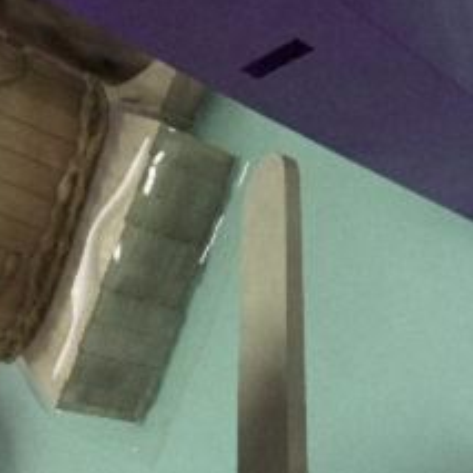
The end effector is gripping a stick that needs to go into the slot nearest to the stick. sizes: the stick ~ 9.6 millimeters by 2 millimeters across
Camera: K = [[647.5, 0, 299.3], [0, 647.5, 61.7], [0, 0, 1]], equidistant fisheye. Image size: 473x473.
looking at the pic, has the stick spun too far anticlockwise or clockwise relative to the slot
anticlockwise
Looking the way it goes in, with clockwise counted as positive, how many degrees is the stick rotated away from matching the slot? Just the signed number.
-13
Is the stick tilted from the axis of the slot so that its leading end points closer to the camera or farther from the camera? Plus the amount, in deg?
Farther, 9 degrees
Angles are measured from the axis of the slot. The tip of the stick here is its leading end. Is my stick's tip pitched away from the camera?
Yes.
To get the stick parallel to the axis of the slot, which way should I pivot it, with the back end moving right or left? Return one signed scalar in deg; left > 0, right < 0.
3
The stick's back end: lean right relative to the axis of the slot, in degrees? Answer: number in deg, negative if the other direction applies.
3
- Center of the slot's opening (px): [276, 59]
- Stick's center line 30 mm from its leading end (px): [269, 410]
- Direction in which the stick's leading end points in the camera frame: [-0.02, -0.73, 0.68]
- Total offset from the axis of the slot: 0.2 mm
